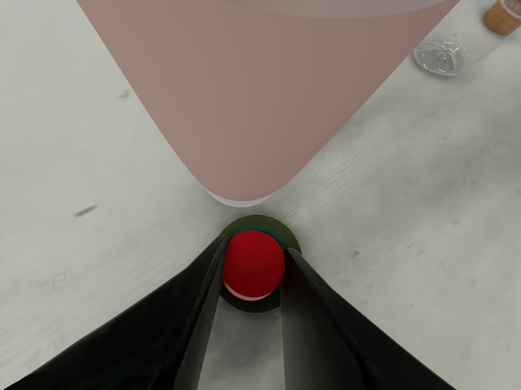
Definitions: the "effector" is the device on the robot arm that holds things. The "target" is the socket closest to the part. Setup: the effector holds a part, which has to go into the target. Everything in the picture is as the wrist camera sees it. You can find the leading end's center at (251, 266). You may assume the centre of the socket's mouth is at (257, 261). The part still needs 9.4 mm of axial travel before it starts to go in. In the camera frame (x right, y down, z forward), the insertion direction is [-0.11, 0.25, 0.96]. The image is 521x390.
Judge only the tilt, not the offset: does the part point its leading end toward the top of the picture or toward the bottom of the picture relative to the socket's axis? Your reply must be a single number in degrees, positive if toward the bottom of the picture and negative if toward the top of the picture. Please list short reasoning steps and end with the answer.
Leading end at (251, 266)
10 mm back along its center line: (253, 260)
If it were straight, that would be at (253, 268)
The difference has a component of 7.9 px toward the top of the picture
At about 2.24 px/mm, that's 7.9 / 2.24 = 3.5 mm
Its back end leans asin(3.5 / 10) = 20° that way, so its leading end points toward the bottom of the picture
Final answer: +20
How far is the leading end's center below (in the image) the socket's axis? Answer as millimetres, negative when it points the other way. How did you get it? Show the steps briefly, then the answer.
Leading end at (251, 266), socket at (257, 261)
Gap along the axis ≈ 9.4 mm
Pushed straight in, it lands at (250, 264)
Its miss has a component of 3.1 px toward the bottom of the picture
Scale that way ≈ 1.85 px/mm
Offset = 3.1 / 1.85 = 1.7 mm
Final answer: +1.7
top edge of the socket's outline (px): (257, 230)
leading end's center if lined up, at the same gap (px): (259, 262)
